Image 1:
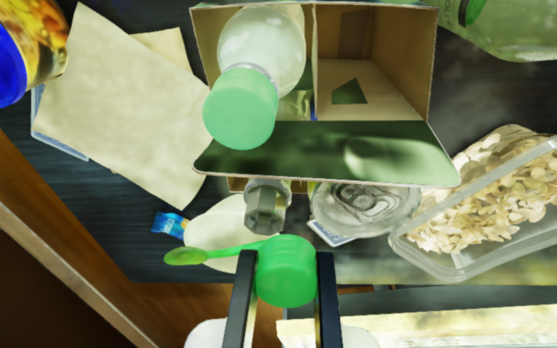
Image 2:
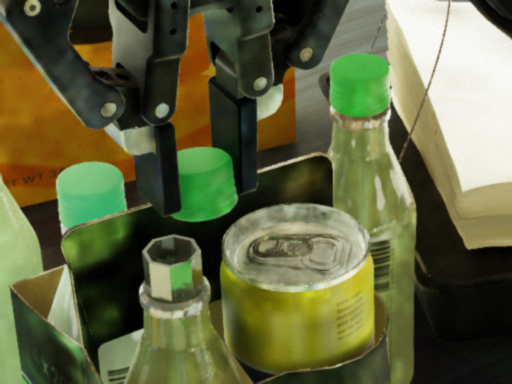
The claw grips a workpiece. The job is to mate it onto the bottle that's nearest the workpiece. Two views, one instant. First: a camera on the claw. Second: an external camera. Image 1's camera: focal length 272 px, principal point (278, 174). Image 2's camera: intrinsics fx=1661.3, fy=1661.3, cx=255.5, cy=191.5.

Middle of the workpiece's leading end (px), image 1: (287, 253)
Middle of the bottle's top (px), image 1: (263, 222)
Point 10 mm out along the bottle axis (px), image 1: (261, 239)
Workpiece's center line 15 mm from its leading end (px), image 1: (286, 282)
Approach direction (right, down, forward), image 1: [0.07, -0.63, 0.77]
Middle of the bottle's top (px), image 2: (171, 250)
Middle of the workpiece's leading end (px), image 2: (201, 207)
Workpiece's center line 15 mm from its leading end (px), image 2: (196, 168)
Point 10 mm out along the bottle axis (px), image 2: (169, 227)
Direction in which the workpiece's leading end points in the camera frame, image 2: [0.11, 0.91, 0.41]
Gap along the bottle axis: 15 mm
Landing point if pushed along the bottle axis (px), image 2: (203, 243)
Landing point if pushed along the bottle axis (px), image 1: (288, 226)
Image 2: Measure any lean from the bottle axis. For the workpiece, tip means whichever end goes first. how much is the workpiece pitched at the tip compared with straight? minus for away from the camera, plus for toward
+8°
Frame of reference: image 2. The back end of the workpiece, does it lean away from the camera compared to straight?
Yes
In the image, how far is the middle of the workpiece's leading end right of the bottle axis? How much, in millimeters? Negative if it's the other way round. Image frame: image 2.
12
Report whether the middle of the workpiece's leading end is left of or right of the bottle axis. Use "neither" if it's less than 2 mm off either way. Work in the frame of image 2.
Right
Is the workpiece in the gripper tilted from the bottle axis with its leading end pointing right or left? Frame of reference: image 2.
Right
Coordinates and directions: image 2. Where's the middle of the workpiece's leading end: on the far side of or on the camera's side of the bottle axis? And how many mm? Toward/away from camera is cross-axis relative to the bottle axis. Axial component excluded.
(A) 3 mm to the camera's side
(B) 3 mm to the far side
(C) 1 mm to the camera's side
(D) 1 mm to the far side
B
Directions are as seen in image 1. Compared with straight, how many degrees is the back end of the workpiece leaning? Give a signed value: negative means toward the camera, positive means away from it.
-9°
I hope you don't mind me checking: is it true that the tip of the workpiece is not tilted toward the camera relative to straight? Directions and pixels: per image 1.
Yes
